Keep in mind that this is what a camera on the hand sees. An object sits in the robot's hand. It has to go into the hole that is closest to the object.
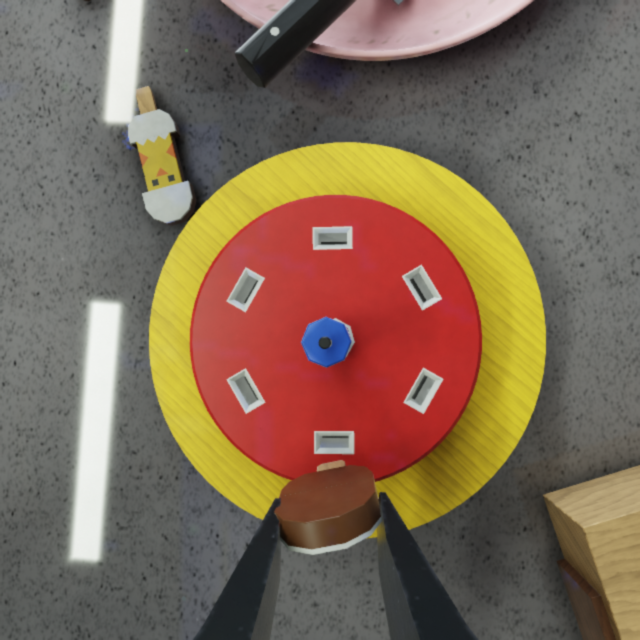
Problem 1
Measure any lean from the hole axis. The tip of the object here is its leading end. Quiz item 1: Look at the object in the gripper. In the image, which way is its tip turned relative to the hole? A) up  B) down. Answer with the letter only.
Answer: A
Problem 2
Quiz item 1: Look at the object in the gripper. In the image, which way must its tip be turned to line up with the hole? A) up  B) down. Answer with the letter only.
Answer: B
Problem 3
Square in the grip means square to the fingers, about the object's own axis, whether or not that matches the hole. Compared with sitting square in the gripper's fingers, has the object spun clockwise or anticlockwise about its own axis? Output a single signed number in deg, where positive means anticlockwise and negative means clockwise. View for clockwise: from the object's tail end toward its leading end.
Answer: 13
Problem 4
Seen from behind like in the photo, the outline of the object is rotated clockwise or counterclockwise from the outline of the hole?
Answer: counterclockwise
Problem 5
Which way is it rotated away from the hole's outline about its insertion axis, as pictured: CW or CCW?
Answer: CCW
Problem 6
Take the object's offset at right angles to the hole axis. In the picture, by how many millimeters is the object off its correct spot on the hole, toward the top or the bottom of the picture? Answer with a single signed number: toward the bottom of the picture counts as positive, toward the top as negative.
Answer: +4.6 mm
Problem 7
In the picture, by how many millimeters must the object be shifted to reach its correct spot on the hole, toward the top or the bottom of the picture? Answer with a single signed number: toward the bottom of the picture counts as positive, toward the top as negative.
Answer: -4.6 mm
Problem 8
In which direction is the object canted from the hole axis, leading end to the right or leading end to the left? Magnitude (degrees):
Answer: 0°
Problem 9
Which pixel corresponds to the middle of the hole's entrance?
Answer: (334, 442)
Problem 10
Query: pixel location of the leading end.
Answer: (332, 463)
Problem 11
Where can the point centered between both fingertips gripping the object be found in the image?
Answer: (328, 503)
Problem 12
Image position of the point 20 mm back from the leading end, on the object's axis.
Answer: (330, 487)
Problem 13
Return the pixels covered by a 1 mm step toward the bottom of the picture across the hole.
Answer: 2.9
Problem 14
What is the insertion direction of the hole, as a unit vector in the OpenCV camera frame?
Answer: [0.06, 0.03, 1.00]
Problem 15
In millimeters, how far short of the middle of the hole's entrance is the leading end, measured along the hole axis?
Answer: Can't tell exactly when looking along the axis: about 0 to 19 mm. A side view would help.
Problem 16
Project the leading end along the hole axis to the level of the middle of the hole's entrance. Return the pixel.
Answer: (333, 455)
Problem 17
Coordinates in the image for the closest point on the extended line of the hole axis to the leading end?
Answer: (333, 449)
